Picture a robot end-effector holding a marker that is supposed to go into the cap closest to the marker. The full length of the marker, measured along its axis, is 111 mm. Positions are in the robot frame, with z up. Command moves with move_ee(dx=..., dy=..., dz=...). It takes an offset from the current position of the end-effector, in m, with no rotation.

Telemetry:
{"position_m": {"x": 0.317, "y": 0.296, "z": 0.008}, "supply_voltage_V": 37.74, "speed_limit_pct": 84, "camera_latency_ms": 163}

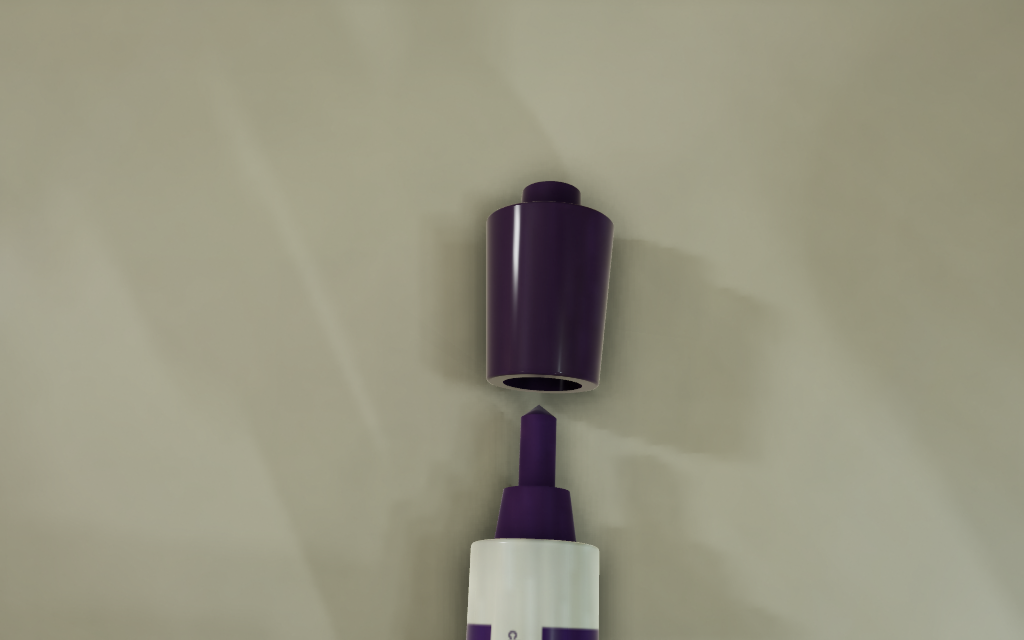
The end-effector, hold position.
move_ee(dx=0.000, dy=0.000, dz=0.000)
